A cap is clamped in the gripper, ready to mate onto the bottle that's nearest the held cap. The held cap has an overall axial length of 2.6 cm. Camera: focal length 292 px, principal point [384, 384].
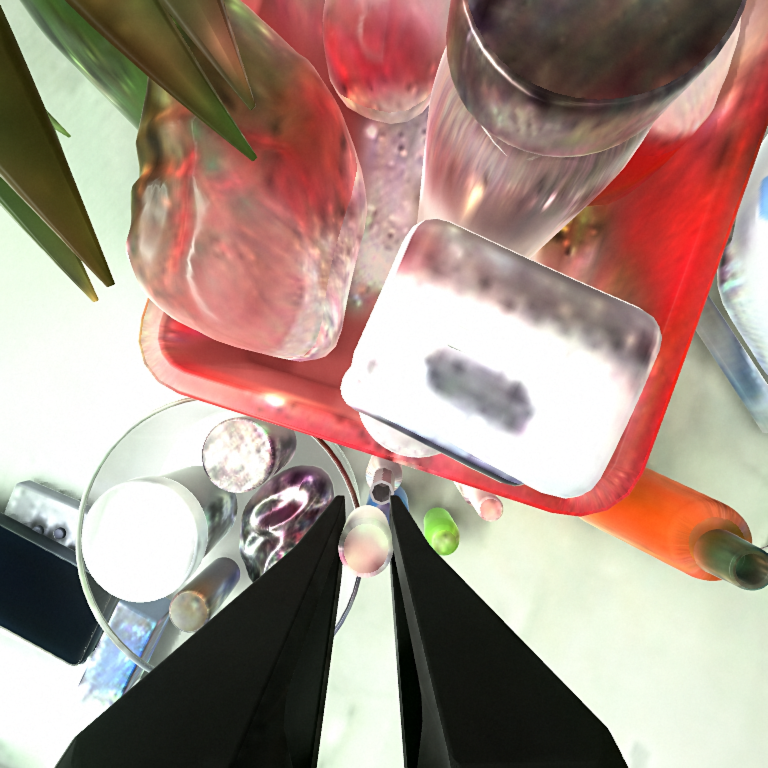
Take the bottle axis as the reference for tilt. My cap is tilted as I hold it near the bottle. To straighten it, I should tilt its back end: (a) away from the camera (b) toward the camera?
a
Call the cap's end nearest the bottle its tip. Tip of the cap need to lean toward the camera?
Yes
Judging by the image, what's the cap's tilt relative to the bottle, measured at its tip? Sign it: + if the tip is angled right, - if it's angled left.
-3°
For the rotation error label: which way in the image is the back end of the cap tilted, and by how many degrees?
Right, 3°
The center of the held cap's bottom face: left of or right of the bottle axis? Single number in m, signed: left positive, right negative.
0.0037
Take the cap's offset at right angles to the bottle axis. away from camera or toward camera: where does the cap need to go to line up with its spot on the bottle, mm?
toward camera, 1.7 mm
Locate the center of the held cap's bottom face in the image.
[366, 527]
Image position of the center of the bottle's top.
[381, 492]
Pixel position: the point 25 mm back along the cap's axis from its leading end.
[366, 547]
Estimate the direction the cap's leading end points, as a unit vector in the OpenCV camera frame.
[-0.05, 0.25, 0.97]
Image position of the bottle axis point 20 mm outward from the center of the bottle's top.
[379, 509]
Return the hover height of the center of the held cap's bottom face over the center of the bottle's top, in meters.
0.0353 m
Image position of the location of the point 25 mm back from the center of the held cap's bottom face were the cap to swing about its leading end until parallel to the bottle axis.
[358, 568]
